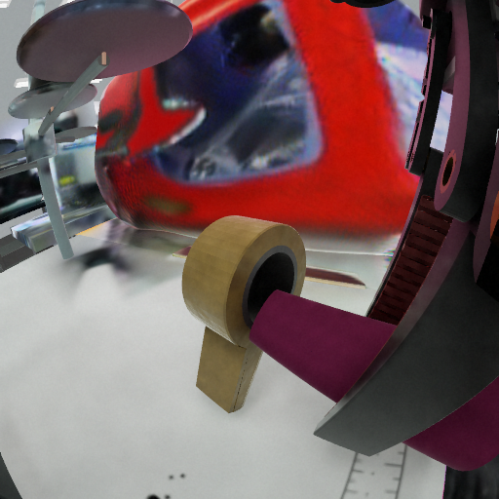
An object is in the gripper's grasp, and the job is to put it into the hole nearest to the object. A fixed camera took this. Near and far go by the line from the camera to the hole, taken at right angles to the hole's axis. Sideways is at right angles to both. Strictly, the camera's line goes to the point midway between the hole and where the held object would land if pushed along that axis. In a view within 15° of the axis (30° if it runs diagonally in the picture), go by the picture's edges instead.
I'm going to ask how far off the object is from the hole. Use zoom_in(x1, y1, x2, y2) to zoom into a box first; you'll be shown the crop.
zoom_in(180, 180, 440, 440)
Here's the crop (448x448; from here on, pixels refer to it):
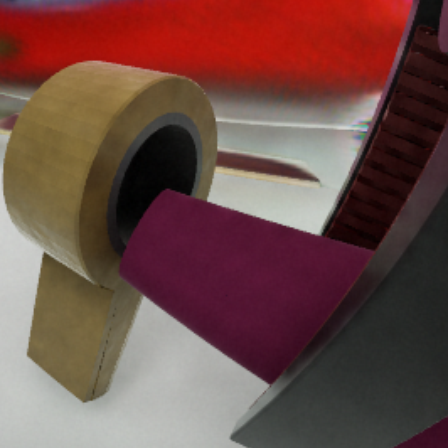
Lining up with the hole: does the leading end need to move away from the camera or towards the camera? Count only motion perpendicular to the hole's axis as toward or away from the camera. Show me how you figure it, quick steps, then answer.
Leading end at (145, 233), hole at (161, 189)
Gap along the axis ≈ 4.3 mm
Pushed straight in, it lands at (130, 226)
Its miss has a component of 12.9 px towards the camera
Scale that way ≈ 2.36 px/mm
Offset = 12.9 / 2.36 = 5.5 mm
Answer: away
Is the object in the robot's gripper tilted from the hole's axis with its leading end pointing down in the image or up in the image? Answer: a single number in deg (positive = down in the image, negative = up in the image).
-4
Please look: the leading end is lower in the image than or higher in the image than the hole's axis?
lower
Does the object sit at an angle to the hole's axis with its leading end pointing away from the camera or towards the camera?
towards
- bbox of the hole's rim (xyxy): [116, 124, 196, 250]
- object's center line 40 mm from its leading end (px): (315, 316)
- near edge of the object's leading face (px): (132, 233)
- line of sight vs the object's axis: 78°
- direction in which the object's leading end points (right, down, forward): [-0.84, -0.38, 0.37]
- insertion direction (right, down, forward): [-0.74, -0.22, 0.64]
